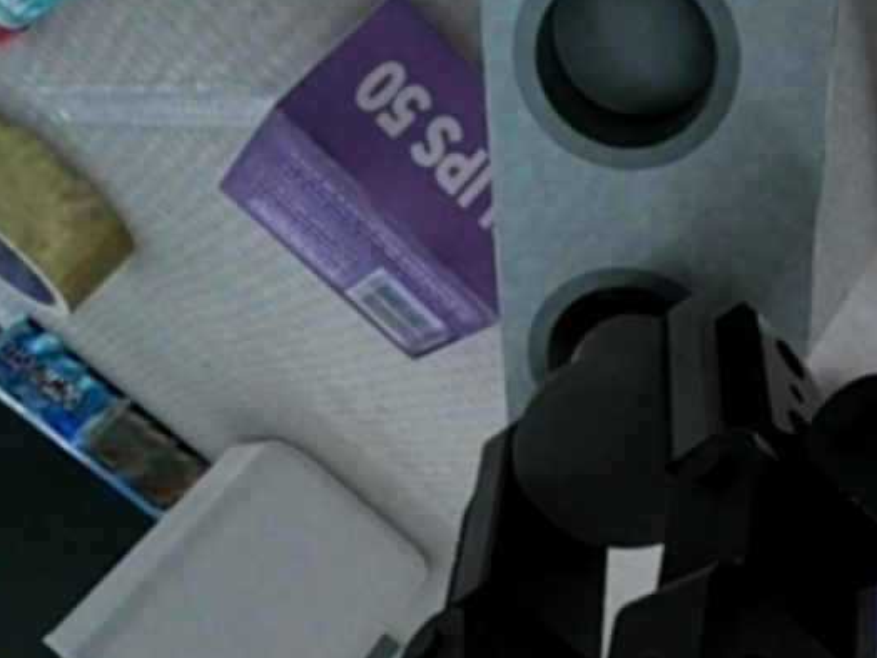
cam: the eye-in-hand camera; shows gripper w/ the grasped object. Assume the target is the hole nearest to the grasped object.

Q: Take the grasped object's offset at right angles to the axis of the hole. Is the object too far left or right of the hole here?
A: right
